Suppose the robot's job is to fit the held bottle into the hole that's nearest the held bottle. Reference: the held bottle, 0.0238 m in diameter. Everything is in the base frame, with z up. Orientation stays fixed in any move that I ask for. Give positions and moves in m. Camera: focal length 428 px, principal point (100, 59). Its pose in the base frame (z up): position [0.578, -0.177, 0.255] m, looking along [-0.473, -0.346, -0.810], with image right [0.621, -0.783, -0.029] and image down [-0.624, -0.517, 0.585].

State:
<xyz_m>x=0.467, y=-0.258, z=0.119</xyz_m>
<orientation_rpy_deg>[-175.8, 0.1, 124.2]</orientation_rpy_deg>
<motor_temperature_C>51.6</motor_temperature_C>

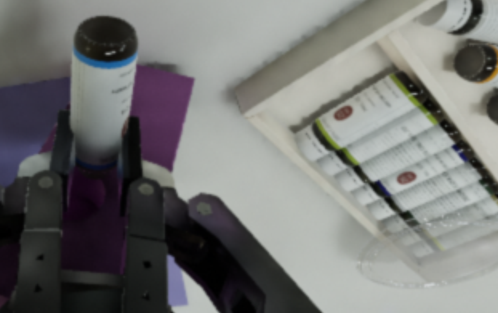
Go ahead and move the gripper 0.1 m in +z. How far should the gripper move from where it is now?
x=0.000, y=0.000, z=0.100
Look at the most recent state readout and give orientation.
[-175.8, 0.1, 124.2]
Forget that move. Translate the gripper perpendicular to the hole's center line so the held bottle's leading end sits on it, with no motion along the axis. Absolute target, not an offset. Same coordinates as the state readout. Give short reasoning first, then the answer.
Now at x=0.467, y=-0.258, z=0.119
Move by x=-0.005, y=0.008, z=0.009
x: 0.467 - 0.005 = 0.462
y: -0.258 + 0.008 = -0.250
z: 0.119 + 0.009 = 0.128
Answer: x=0.462, y=-0.250, z=0.128
